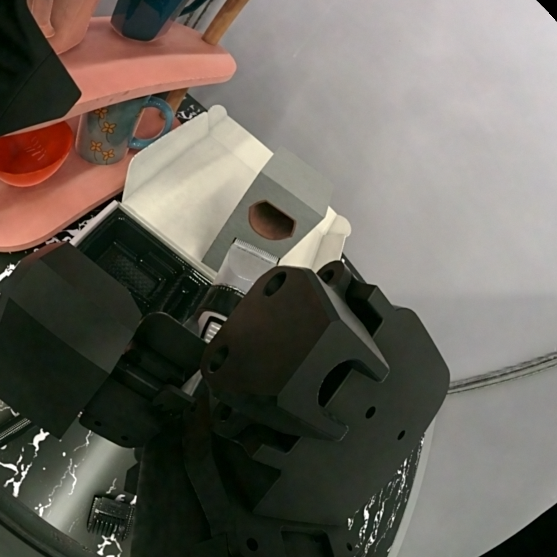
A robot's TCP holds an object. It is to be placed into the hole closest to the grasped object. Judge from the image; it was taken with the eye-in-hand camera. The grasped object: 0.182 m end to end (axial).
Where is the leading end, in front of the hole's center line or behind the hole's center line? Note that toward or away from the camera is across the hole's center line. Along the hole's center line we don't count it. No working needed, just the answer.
Behind

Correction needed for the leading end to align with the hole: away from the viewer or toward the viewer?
Toward

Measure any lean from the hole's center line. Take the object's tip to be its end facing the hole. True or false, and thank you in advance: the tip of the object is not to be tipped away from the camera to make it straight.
False

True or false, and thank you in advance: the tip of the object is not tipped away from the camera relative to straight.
True
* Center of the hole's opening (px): [271, 221]
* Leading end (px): [258, 247]
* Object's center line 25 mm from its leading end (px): [247, 268]
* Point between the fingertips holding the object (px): [209, 337]
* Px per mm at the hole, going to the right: 1.1
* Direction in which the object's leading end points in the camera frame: [0.36, -0.77, 0.53]
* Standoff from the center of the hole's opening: 31.9 mm
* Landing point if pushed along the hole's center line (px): [269, 225]
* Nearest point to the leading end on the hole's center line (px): [259, 243]
